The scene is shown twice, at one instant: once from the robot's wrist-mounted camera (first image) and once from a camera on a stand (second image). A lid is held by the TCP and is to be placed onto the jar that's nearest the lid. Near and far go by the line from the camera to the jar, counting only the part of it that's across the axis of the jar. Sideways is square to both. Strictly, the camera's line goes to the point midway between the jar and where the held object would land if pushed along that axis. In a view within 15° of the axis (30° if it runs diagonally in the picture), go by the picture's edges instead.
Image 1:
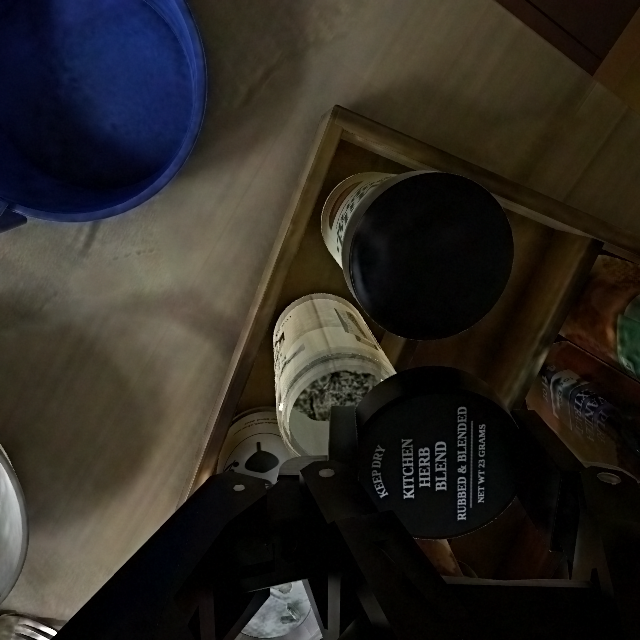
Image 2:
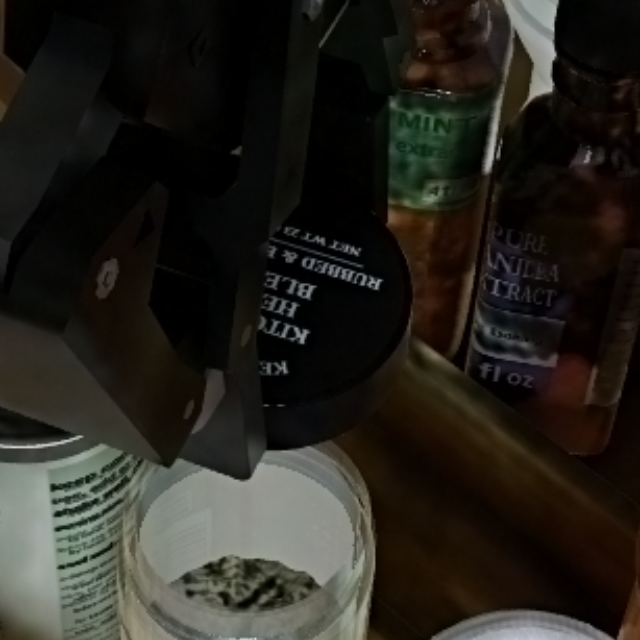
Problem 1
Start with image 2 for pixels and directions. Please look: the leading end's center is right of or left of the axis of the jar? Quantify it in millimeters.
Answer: Right, 2.8 mm

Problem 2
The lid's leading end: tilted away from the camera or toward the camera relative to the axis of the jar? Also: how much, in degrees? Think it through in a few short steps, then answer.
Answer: If it were straight, the lid would be seen about 41° from end-on
It's seen about 34° from end-on
Its back end leans 41 - 34 = 7° toward the camera, so its leading end points away from the camera
So: Away, 7°

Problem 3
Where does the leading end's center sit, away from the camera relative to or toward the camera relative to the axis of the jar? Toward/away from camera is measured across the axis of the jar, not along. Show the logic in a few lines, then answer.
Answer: Image 2: leading end at [270, 331], jar at [248, 511]
Image 1: leading end at [429, 441], jar at [347, 425]
Let g be the gap along the axis, d the offset away from image 2's camera, and s the offset to the right in image 2
s ≈ 2.8 mm
In image 2 it looks 31.6 mm out along the axis: 0.58 g + 0.82 d - 0.01 s = 31.6
In image 1 it looks 21.9 mm across the axis (right is positive): 0.99 d + 0.12 s = 21.9
Solving: g = 23.7 mm, d = 21.8 mm
So: Away

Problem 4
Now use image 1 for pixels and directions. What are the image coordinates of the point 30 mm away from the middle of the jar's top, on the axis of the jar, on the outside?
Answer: [361, 473]

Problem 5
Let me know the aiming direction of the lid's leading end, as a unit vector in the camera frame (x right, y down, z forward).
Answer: [0.02, -0.32, 0.95]

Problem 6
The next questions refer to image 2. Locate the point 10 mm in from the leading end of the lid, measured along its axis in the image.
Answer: [271, 299]

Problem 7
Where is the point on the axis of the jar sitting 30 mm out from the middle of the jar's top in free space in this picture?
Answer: [251, 406]

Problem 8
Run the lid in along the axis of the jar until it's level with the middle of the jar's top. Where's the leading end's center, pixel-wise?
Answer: [267, 415]

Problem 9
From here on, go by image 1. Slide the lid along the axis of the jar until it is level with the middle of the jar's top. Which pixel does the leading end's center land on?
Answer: [408, 406]
